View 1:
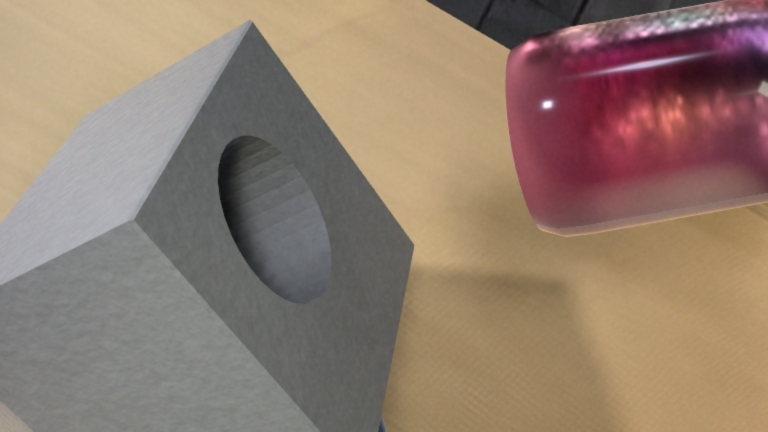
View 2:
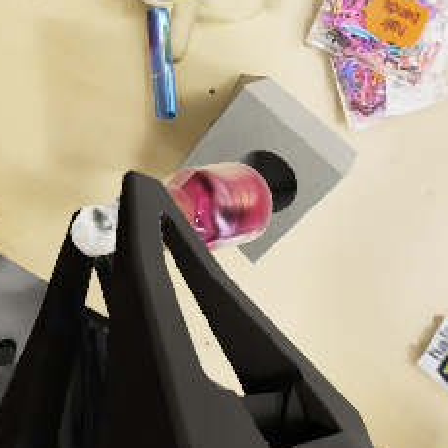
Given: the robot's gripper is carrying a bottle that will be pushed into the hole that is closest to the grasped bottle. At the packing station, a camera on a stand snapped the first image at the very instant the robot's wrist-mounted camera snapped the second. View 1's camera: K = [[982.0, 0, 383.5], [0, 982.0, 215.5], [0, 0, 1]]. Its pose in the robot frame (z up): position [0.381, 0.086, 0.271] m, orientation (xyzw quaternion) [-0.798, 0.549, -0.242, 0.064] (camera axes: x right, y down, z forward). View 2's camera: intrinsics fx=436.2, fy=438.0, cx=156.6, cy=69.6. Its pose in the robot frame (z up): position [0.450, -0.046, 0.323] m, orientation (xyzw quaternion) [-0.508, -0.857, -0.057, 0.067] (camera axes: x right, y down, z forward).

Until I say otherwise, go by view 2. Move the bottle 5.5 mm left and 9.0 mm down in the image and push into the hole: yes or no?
No. Swing the bottle's tail end 9.2° right and 11.2° down in the image, pivoting on its leading end. Then make that move, and slide it straight in.
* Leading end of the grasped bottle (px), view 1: (526, 140)
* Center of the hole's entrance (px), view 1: (278, 218)
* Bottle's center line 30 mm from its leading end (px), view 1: (718, 106)
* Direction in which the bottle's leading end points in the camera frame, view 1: [-0.93, 0.15, 0.34]
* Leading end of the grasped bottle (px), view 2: (240, 200)
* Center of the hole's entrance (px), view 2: (264, 181)
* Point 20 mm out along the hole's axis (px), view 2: (252, 193)
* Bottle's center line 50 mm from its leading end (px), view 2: (171, 214)
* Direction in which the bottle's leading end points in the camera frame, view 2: [0.63, 0.13, 0.76]
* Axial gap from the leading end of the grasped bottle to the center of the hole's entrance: 53.5 mm
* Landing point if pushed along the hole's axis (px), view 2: (274, 167)
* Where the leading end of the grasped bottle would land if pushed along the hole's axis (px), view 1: (269, 255)
